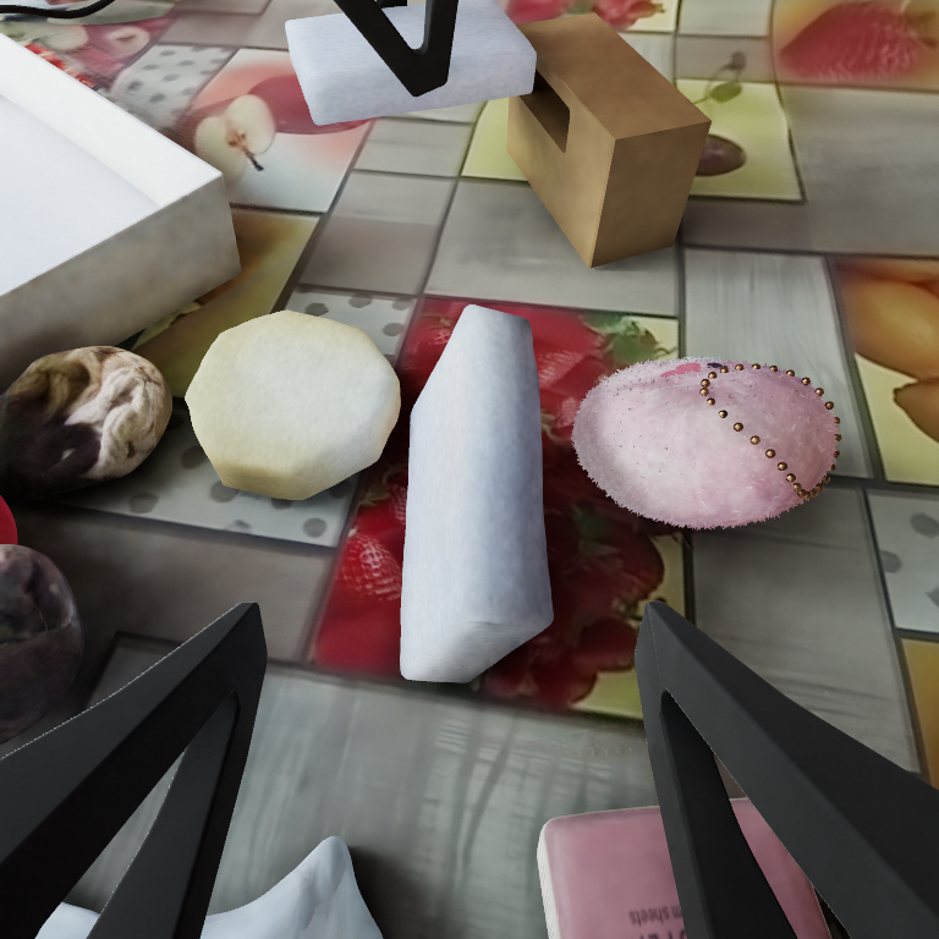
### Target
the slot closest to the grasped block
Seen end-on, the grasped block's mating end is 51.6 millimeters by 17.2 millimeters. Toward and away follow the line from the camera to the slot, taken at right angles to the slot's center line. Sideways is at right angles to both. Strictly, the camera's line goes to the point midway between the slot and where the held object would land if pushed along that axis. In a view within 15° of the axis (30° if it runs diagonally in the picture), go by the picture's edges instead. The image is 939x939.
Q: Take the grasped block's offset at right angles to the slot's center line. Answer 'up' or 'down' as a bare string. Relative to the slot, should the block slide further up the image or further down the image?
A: down
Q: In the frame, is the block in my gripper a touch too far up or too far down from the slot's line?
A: up
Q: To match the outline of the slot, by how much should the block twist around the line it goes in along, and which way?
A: Anticlockwise, 2.1°.
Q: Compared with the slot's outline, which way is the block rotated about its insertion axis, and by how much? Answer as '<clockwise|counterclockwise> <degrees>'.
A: clockwise 2.1
